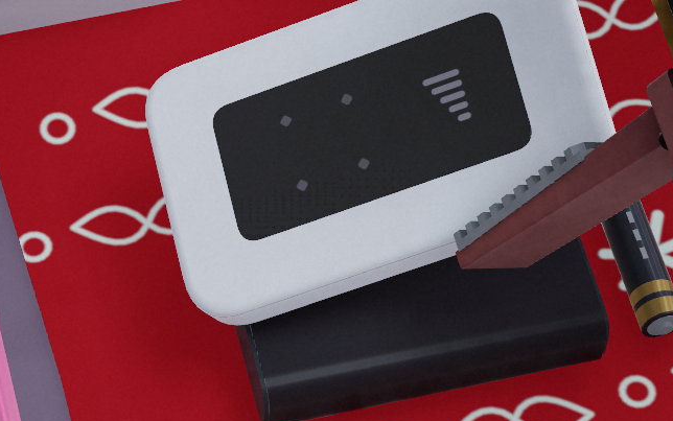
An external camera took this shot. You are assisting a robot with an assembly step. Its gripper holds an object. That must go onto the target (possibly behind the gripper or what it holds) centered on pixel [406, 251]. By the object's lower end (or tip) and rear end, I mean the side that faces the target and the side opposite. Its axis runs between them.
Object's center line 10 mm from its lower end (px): (374, 132)
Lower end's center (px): (388, 145)
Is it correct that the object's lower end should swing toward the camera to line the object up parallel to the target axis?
Yes
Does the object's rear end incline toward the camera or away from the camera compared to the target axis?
Toward
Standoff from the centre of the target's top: 25.7 mm
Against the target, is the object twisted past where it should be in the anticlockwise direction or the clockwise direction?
clockwise
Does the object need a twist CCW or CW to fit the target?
It needs a 2° twist CCW.
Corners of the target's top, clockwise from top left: (207, 188), (542, 125), (610, 316), (261, 387)
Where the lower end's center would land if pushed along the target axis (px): (382, 210)
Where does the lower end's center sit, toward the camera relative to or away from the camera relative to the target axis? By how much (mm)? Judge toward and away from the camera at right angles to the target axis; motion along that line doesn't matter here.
10.2 mm away
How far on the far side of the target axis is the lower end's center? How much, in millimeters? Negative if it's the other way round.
+10.2
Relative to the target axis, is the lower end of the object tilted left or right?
Right
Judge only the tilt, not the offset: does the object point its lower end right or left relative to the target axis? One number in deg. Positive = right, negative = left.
+18
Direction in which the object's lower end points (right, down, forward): [0.31, 0.24, 0.92]
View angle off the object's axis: 24°
